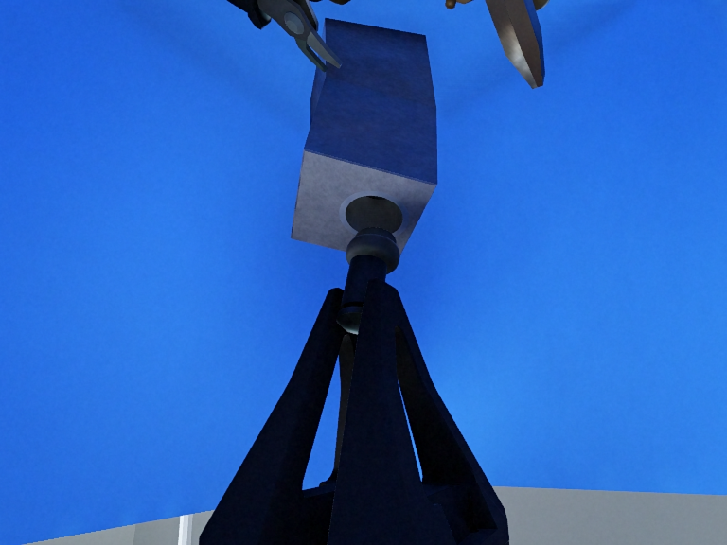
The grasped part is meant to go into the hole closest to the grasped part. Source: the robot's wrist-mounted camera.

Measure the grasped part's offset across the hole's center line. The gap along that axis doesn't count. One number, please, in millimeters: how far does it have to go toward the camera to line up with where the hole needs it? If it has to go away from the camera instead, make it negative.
+2.1 mm

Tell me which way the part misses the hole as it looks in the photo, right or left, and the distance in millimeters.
Right, 1.5 millimeters

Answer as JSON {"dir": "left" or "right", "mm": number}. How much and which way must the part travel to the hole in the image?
{"dir": "left", "mm": 1.5}
